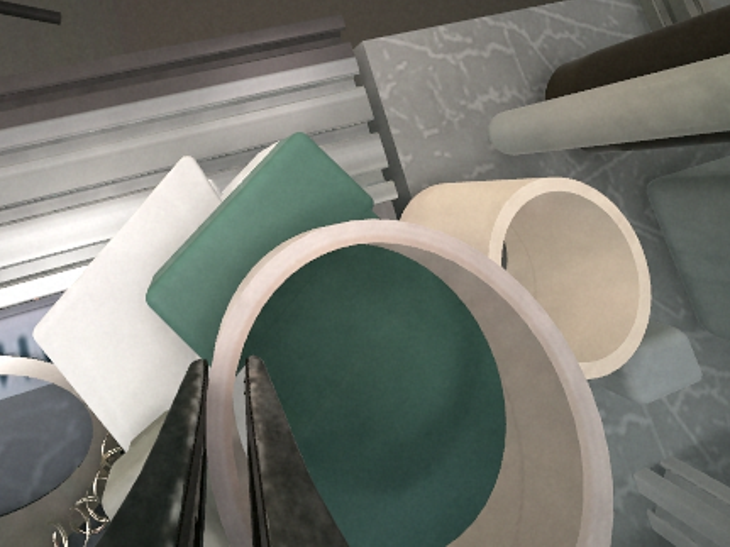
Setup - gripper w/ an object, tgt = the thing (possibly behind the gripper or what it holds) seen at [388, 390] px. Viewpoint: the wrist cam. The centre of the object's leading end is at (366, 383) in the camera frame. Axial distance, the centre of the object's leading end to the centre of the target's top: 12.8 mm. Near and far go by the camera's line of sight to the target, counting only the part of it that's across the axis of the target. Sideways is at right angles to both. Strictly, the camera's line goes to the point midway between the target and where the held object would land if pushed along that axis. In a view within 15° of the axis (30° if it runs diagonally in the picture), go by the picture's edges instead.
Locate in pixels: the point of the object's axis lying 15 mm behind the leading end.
(389, 407)
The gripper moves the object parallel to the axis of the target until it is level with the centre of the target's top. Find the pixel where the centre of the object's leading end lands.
(345, 361)
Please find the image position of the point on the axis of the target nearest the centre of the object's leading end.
(414, 416)
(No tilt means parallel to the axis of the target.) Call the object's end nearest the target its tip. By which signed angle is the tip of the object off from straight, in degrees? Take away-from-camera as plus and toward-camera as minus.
+11°
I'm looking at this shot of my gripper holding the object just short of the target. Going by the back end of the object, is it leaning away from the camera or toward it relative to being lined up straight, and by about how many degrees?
Toward the camera, 11°
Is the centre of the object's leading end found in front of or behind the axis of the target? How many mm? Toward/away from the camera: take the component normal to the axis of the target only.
16.6 mm in front
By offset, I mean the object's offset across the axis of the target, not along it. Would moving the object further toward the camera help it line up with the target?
No
